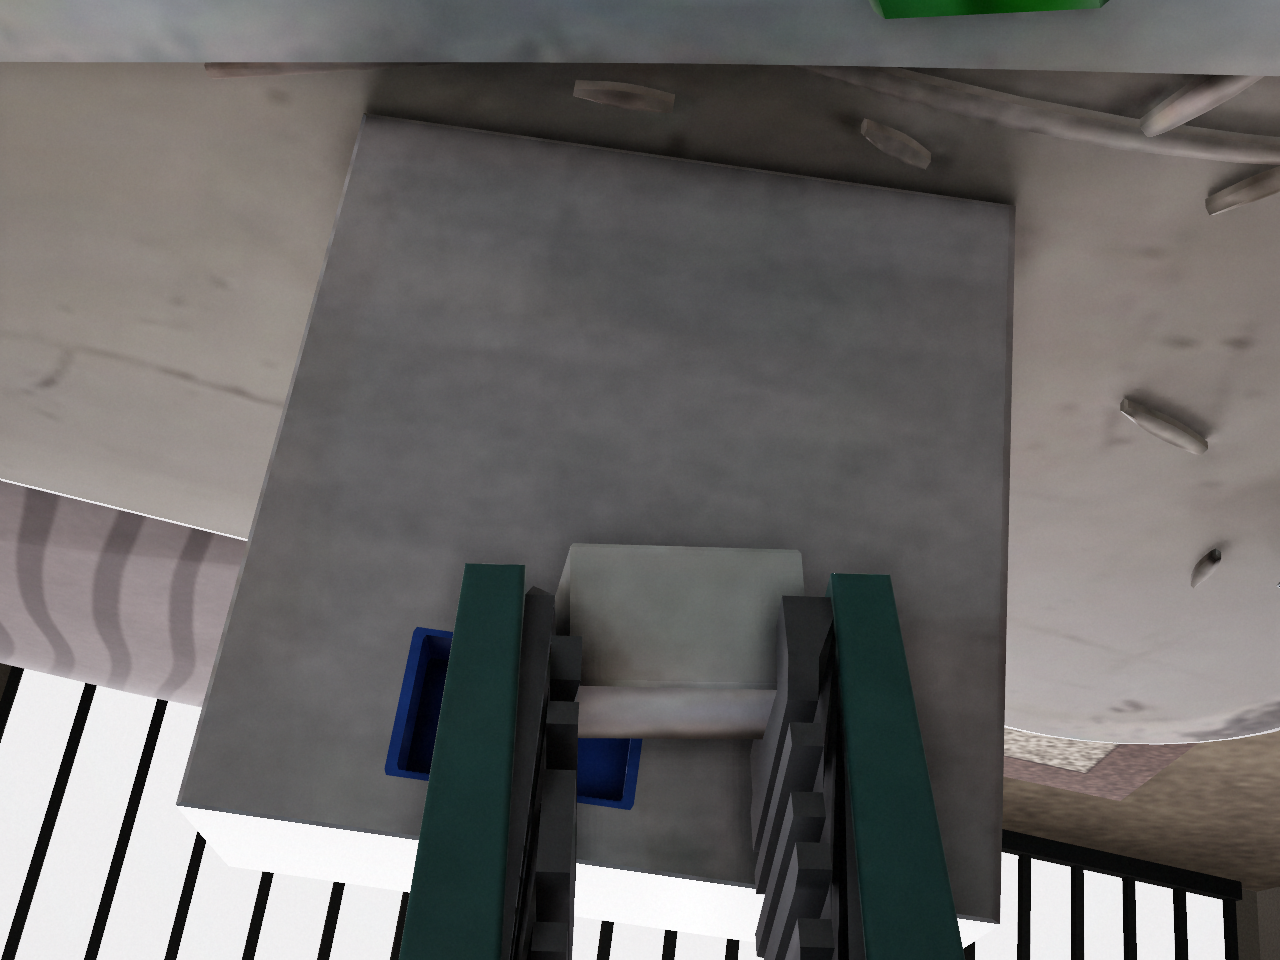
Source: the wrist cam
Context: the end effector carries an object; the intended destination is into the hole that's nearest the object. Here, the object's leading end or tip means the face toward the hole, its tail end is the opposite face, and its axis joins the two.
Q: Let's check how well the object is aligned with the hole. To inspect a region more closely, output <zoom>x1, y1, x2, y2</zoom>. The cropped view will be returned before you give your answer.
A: <zoom>240, 180, 1020, 960</zoom>
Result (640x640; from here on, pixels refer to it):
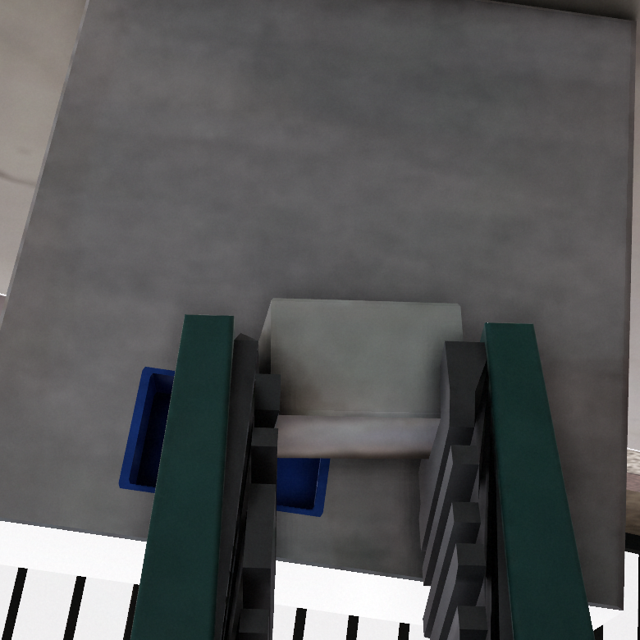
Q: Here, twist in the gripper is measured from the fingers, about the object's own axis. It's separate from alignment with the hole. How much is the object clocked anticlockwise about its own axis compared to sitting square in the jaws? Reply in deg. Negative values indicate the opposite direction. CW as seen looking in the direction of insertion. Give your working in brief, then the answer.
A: Across its leading end, its midline runs from (254, 401) to (451, 404)
Square in the fingers, that would run from (254, 399) to (451, 406)
So it's rolled about 2° anticlockwise
Final answer: 2
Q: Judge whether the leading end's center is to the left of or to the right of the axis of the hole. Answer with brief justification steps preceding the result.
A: Leading end at (353, 403), hole at (230, 440)
Gap along the axis ≈ 21.1 mm
Pushed straight in, it lands at (338, 467)
Its miss has a component of 109.9 px to the right
Scale that way ≈ 9.28 px/mm
Offset = 109.9 / 9.28 = 11.8 mm
Final answer: Right
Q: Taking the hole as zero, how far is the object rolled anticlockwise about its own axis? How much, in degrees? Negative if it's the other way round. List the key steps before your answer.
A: Across its leading end, its midline runs from (254, 401) to (451, 404)
Matched to the hole, that would run from (255, 388) to (451, 417)
So it's rolled about 8° anticlockwise
Final answer: 8
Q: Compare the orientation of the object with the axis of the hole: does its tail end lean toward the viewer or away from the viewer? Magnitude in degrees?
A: Away, 4°
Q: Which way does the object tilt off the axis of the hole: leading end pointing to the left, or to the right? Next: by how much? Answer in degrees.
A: 0°
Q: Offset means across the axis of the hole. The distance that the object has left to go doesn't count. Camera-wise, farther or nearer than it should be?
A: Nearer
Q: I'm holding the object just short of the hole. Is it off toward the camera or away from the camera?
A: It's off toward the camera.
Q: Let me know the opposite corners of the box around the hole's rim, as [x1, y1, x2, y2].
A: [128, 372, 329, 510]
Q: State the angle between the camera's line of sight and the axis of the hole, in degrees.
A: 17°
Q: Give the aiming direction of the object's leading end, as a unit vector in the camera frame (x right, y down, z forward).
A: [-0.07, 0.50, 0.86]
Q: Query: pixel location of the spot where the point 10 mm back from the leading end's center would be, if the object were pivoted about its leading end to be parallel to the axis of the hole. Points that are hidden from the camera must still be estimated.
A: (362, 364)
